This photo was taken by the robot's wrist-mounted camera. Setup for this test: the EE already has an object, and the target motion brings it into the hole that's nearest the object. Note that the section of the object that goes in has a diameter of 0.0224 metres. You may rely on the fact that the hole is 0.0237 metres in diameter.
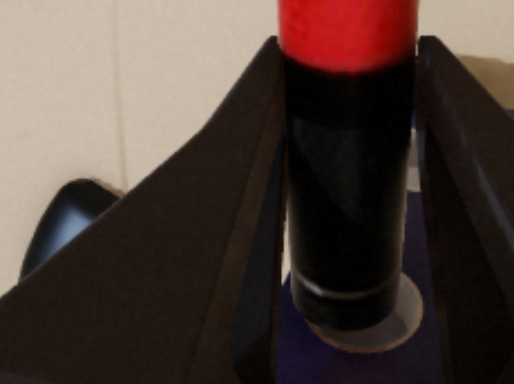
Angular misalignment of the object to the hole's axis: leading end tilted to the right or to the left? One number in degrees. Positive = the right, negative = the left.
4
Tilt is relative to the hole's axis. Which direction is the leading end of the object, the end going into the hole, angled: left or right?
right
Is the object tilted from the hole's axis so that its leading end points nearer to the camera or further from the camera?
Nearer
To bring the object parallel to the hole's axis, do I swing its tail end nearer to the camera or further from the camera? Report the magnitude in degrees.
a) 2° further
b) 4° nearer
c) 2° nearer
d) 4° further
b
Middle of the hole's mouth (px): [362, 304]
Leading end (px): [345, 296]
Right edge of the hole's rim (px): [417, 309]
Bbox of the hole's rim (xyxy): [307, 263, 417, 348]
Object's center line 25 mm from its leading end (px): [345, 216]
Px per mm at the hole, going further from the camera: 3.6
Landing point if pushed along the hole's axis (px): [344, 303]
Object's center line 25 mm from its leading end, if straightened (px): [353, 224]
